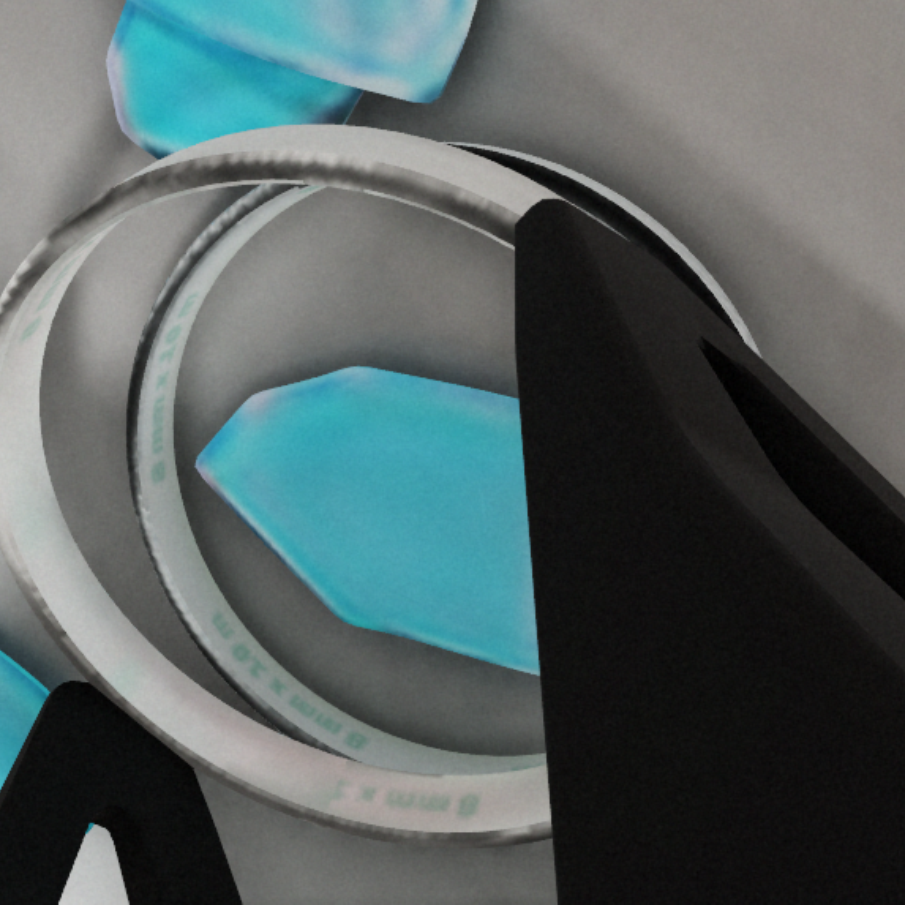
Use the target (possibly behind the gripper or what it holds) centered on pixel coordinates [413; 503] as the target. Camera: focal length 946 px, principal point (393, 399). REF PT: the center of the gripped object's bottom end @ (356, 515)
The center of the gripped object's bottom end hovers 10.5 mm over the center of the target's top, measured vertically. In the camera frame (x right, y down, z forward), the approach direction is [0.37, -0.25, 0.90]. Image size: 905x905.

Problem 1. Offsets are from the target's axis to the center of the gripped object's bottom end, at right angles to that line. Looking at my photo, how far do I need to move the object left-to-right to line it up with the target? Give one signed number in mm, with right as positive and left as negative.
+2.7 mm
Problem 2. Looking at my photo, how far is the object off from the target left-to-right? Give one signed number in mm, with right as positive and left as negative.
-2.7 mm
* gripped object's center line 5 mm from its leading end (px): (340, 543)
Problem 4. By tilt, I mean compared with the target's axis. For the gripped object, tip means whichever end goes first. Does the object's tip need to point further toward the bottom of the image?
Yes
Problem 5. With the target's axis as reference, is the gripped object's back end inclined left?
no
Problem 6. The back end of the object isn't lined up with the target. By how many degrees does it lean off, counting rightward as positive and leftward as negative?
+4°
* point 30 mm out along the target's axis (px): (295, 620)
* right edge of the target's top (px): (792, 559)
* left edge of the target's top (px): (122, 460)
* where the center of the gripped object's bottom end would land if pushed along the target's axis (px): (392, 483)
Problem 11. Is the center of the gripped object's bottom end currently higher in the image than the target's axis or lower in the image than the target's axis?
higher
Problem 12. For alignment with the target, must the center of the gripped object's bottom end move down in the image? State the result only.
yes
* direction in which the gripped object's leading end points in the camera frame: [0.29, -0.48, 0.83]
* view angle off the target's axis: 29°
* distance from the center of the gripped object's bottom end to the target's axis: 3.4 mm
